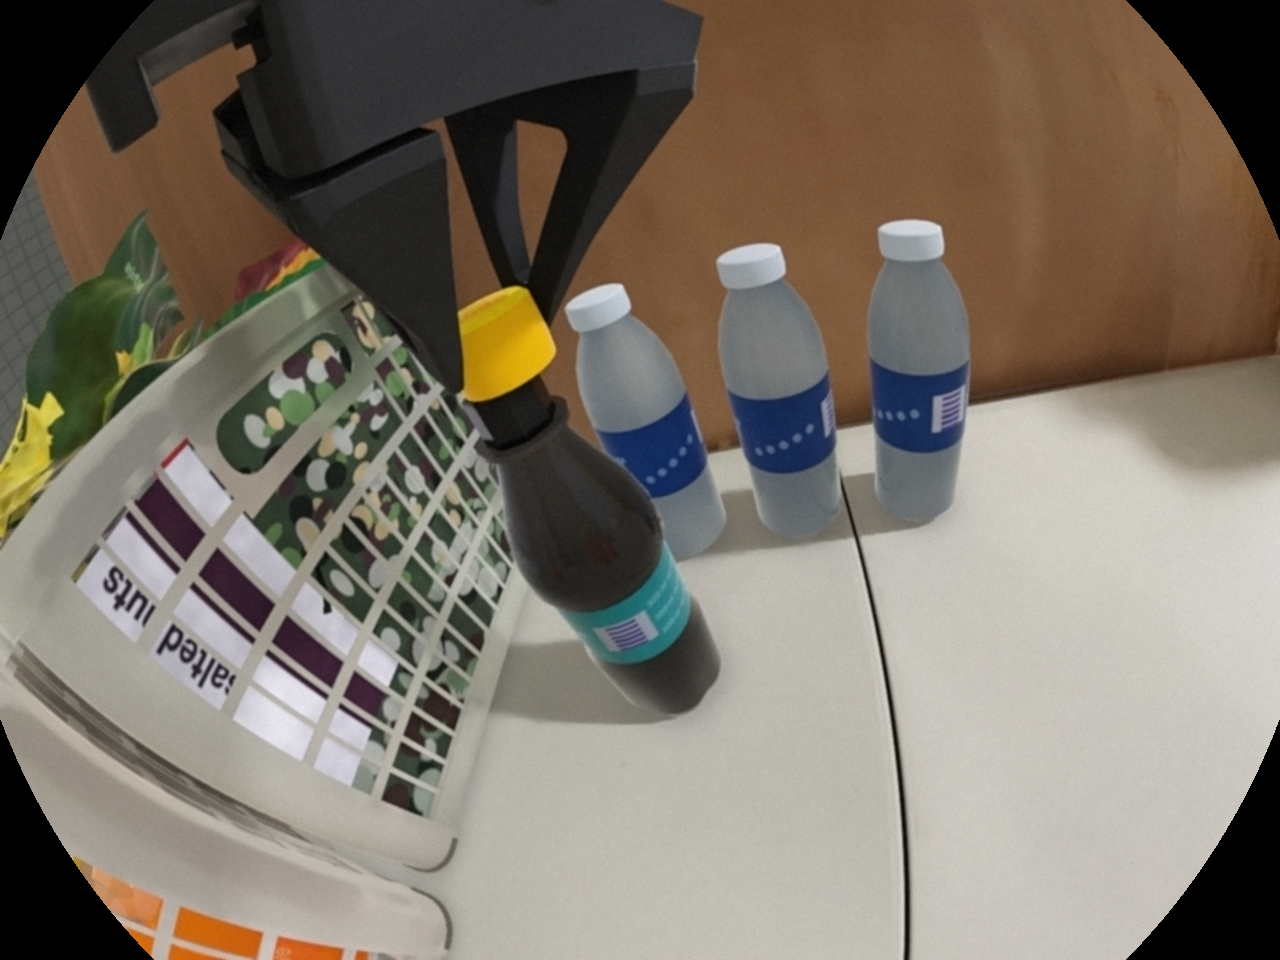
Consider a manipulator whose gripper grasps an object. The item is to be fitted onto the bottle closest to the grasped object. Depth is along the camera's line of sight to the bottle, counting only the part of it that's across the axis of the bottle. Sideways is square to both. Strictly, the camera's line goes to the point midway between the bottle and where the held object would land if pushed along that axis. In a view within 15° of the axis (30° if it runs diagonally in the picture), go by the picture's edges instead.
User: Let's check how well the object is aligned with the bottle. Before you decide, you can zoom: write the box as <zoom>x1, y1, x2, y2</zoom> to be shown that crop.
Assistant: <zoom>420, 300, 590, 470</zoom>
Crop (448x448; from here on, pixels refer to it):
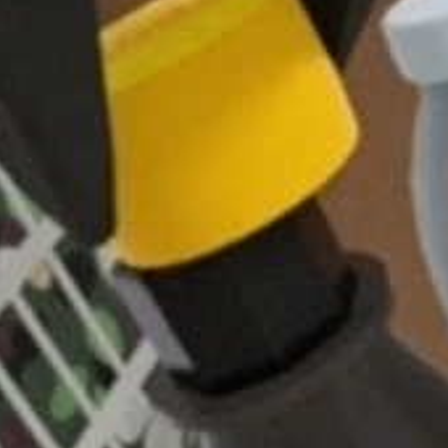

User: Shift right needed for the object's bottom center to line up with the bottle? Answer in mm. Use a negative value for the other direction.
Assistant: -5

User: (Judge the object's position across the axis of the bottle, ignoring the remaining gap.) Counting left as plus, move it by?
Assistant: 5 mm

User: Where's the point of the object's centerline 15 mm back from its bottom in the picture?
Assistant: [168, 61]

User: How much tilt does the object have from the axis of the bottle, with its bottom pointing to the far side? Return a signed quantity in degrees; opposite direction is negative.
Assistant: 1.1

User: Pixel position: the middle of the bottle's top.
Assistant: [203, 218]

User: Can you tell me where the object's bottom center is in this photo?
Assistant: [235, 186]

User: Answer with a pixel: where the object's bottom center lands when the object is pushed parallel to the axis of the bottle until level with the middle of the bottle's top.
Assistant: [246, 205]

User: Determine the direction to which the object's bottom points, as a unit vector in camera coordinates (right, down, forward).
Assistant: [0.33, 0.72, 0.61]

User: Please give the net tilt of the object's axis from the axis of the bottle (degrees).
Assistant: 1.2°
